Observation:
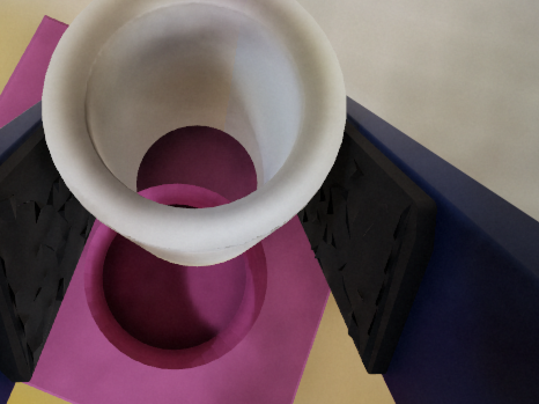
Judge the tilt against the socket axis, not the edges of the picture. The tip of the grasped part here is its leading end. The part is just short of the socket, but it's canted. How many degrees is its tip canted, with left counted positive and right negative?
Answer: -4°

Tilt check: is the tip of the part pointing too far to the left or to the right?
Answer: right

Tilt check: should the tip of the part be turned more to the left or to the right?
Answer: left

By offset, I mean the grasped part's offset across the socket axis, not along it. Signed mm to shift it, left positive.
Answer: 5 mm

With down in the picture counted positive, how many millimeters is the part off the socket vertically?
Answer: -23 mm
